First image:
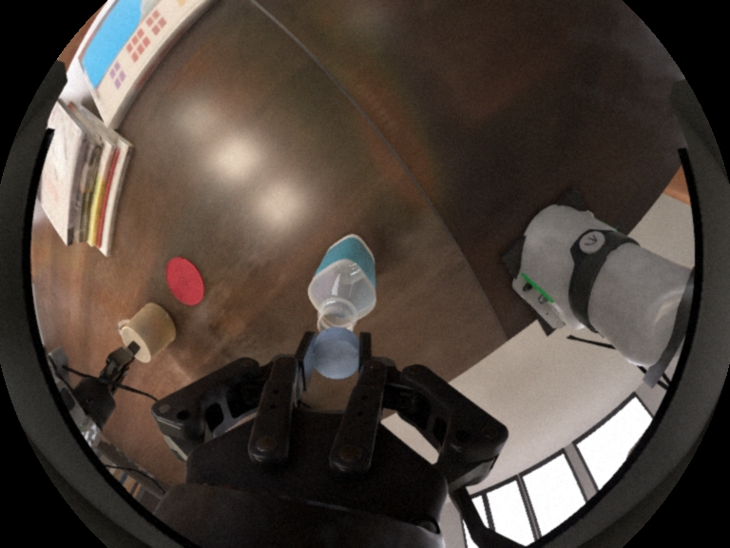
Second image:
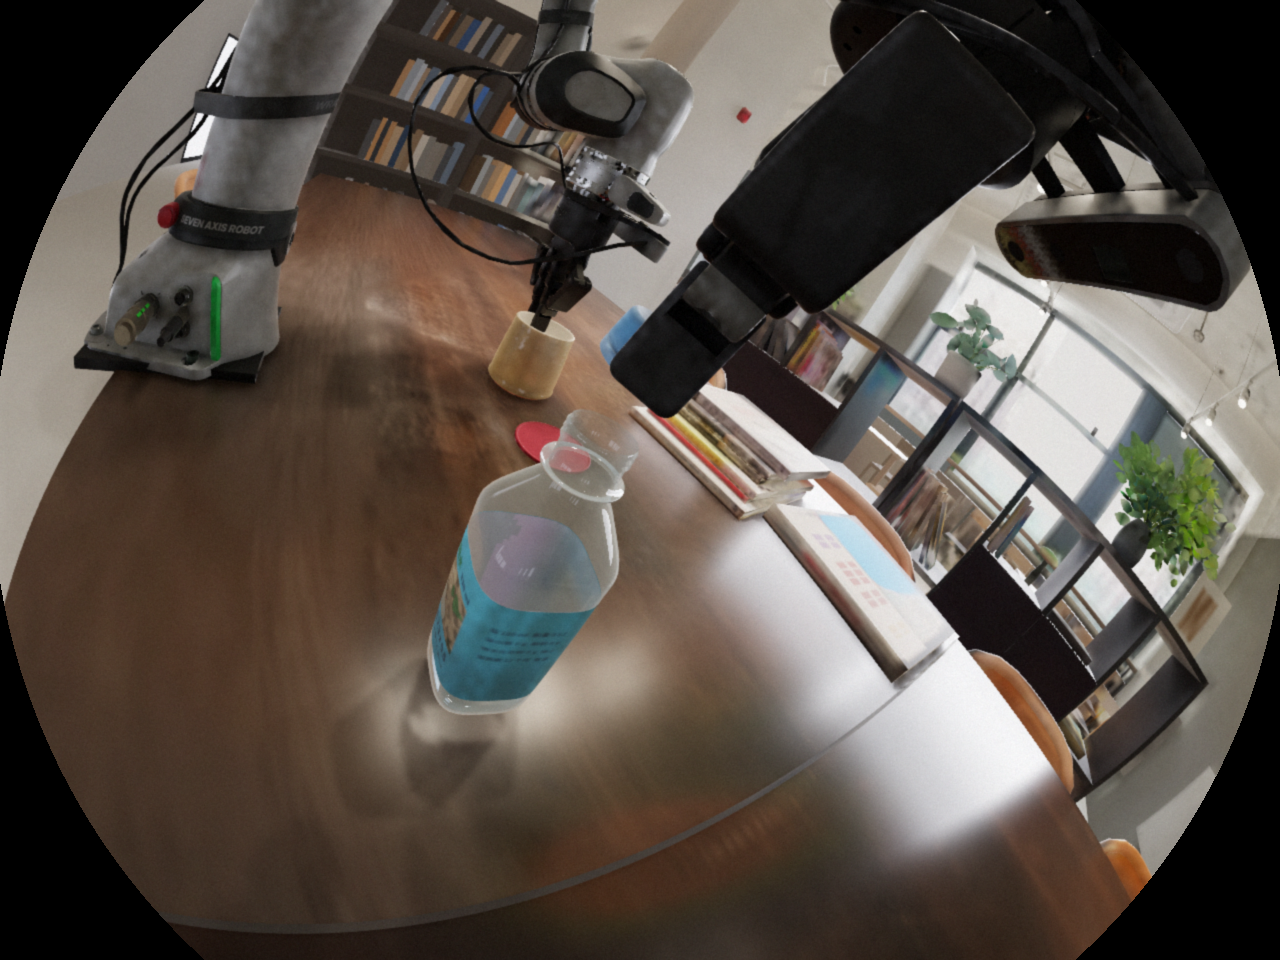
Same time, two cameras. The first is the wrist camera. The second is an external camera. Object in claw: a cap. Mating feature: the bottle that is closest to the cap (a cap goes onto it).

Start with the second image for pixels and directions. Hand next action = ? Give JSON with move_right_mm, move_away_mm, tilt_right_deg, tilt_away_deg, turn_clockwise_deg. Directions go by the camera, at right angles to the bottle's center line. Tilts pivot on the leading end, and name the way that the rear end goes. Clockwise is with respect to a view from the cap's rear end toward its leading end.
{"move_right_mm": -0.3, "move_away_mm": 4.8, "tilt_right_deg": -12, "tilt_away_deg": 3, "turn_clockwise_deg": 0}
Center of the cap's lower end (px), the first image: (337,347)
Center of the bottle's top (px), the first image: (335,327)
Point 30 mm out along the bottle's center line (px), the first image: (329,353)
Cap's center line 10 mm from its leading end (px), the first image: (336,355)
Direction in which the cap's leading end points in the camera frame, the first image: [-0.02, -0.19, 0.98]
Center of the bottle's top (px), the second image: (604,432)
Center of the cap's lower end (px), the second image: (639,375)
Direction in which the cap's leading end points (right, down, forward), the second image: [-0.65, 0.62, 0.44]
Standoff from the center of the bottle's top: 24.0 mm
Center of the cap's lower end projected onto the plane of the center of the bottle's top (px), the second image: (602,438)
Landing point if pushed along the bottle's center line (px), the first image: (341,327)
